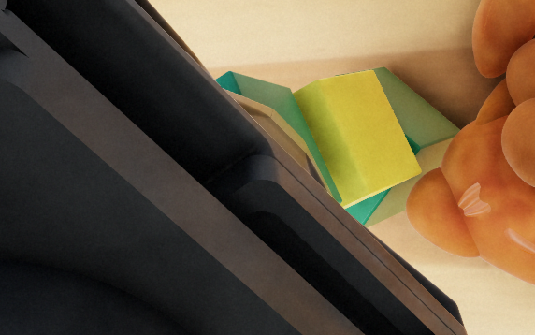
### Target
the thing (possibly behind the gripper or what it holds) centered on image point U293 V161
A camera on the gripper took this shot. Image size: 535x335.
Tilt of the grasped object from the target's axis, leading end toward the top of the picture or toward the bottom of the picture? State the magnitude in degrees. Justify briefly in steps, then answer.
Leading end at [265, 172]
10 mm back along its center line: [245, 170]
If it were straight, that would be at [241, 180]
The difference has a component of 8.1 px toward the top of the picture
At about 4.53 px/mm, that's 8.1 / 4.53 = 1.8 mm
Its tail end leans asin(1.8 / 10) = 10° that way, so its leading end points toward the bottom of the picture
=> 10° down
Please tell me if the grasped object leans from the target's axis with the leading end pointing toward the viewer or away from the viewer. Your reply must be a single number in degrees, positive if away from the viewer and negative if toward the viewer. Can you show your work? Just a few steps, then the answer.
Leading end at [265, 172]
10 mm back along its center line: [245, 170]
If it were straight, that would be at [241, 180]
The difference has a component of 5.5 px toward the viewer
At about 3.71 px/mm, that's 5.5 / 3.71 = 1.5 mm
Its tail end leans asin(1.5 / 10) = 9° that way, so its leading end points away from the viewer
=> 9
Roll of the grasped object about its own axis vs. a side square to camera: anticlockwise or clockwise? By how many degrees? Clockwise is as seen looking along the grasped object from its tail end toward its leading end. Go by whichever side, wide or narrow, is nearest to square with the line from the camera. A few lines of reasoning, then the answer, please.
Across its leading end, its midline runs from [240, 116] to [291, 231]
Square to the camera, that would run from [272, 109] to [258, 237]
So it's rolled about 33° anticlockwise
=> 33° anticlockwise
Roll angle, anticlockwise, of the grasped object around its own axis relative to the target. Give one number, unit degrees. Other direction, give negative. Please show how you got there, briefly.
Across its leading end, its midline runs from [240, 116] to [291, 231]
Matched to the target, that would run from [244, 114] to [287, 233]
So it's rolled about 4° anticlockwise
=> 4
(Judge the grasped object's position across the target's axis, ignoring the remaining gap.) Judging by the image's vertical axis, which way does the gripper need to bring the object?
Up
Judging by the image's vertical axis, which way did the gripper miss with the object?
Down
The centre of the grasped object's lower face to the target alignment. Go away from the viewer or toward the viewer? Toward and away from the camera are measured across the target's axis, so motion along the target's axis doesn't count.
toward
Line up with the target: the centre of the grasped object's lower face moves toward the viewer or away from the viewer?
toward
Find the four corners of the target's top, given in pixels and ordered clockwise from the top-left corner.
[222, 131], [316, 77], [371, 193], [271, 241]
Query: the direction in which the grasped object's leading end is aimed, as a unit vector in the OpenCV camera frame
[0.48, 0.10, 0.87]
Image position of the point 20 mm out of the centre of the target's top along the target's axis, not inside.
[246, 175]
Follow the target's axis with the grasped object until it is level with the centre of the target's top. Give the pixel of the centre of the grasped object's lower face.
[276, 169]
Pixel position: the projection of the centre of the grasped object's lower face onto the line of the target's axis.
[282, 164]
